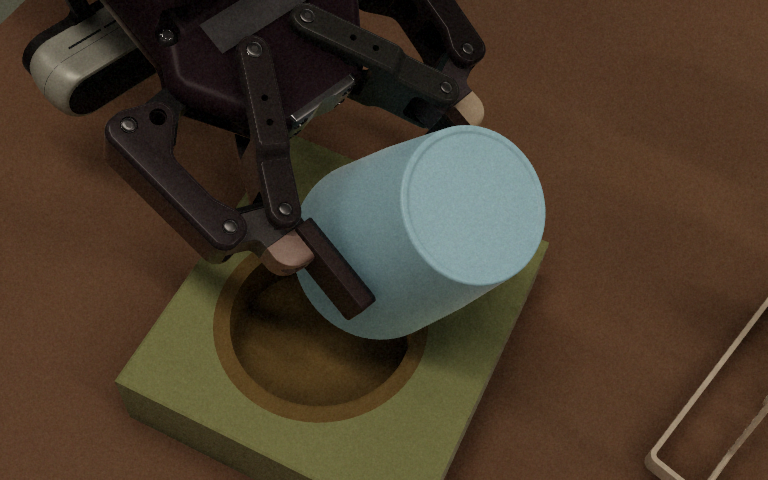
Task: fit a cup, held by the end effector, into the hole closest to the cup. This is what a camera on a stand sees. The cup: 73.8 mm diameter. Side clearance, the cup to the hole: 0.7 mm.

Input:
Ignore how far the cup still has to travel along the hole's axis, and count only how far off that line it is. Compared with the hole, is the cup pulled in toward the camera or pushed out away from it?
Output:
Pushed out

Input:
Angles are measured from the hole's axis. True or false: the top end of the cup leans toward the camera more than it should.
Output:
True

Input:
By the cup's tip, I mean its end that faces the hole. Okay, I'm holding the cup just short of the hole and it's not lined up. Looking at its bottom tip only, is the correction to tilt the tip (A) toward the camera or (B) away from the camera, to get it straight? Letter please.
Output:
A

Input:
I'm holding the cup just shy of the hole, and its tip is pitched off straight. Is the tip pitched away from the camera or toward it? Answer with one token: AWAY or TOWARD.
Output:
AWAY

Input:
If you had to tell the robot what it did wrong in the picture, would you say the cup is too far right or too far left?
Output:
I'd say it's too far right.

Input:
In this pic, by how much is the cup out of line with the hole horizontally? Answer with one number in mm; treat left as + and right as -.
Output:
-21.4 mm

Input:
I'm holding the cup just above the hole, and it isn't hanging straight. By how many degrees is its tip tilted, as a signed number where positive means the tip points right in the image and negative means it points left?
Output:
-20°
